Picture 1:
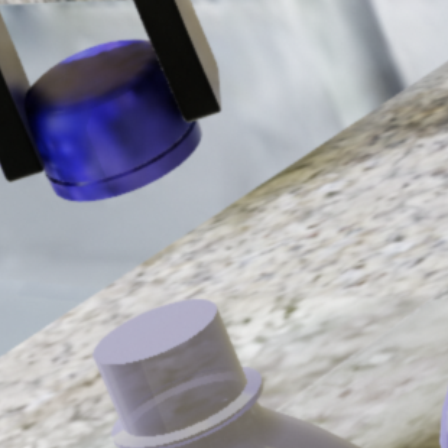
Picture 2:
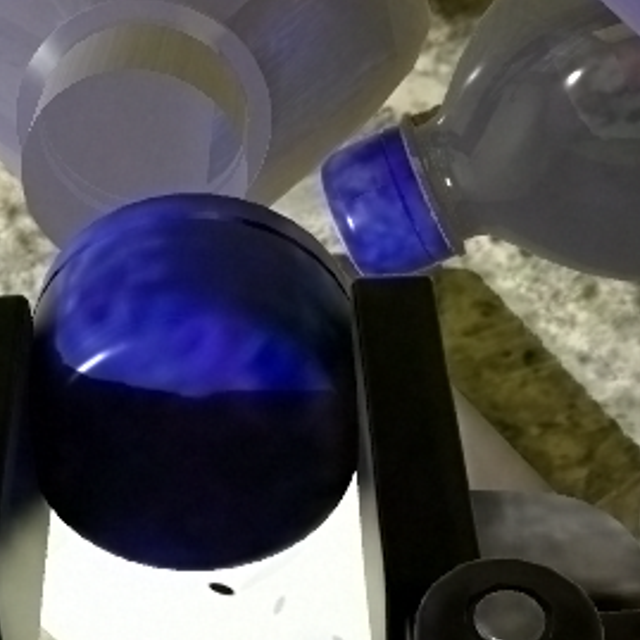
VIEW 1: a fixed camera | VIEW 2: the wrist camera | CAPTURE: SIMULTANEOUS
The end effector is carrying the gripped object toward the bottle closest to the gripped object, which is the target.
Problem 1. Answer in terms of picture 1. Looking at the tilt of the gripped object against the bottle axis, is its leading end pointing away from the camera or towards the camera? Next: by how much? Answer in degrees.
Away, 7°
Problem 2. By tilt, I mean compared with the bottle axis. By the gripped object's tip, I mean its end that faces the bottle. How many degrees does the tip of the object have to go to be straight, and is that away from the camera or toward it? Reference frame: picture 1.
7°, toward the camera
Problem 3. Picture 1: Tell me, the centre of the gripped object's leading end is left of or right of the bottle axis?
Right
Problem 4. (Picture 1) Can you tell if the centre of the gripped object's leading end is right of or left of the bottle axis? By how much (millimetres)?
Right, 7.7 mm
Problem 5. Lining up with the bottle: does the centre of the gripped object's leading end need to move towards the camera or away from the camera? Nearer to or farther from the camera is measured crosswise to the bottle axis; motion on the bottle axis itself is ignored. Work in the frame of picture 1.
Away
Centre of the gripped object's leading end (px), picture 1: (126, 158)
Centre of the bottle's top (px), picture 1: (154, 331)
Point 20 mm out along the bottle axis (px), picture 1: (117, 240)
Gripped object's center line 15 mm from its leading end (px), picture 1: (98, 91)
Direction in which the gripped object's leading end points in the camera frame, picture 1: [0.35, 0.85, 0.39]
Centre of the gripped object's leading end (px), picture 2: (194, 329)
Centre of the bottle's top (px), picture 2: (133, 176)
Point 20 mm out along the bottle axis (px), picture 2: (121, 253)
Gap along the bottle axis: 35.3 mm
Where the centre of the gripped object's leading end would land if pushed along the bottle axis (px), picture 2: (204, 180)
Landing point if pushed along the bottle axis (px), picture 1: (193, 319)
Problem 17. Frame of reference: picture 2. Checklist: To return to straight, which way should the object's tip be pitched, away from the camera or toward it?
The tip should be pitched 7° away from the camera.
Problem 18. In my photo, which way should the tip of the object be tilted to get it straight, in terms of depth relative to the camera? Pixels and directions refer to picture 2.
Away from the camera
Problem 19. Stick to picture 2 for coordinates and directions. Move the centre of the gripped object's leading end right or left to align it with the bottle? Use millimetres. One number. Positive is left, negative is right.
8.1
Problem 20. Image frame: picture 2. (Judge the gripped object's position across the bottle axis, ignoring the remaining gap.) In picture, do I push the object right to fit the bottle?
No
